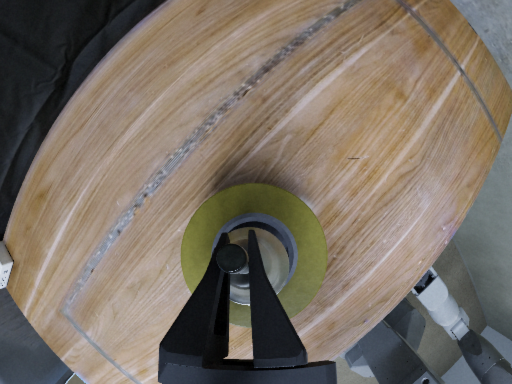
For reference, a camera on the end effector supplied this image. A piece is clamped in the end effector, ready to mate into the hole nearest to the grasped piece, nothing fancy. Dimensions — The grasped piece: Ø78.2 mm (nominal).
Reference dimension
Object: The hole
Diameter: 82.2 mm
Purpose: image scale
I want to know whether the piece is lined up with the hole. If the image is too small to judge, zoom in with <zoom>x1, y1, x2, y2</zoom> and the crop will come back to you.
<zoom>150, 150, 350, 350</zoom>
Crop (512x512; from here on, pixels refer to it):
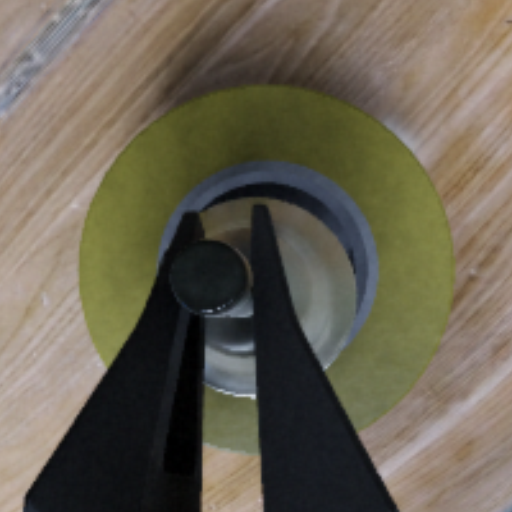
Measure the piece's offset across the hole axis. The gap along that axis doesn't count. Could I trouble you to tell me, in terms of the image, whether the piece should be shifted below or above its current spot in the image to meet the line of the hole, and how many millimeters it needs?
Above, 11.0 mm
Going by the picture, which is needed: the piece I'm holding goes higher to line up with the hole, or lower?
higher
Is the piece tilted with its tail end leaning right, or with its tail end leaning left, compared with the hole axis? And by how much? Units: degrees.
left, 4 deg
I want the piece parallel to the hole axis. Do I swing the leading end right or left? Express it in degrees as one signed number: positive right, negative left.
-4
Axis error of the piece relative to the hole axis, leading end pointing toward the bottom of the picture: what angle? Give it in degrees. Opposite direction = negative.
3
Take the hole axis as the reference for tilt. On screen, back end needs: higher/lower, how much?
Lower, 3°
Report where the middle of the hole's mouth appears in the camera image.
(268, 269)
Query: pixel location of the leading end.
(254, 297)
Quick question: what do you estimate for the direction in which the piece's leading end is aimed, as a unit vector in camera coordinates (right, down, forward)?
[0.04, 0.34, 0.94]
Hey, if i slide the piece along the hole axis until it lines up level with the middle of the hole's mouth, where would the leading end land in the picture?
(253, 295)
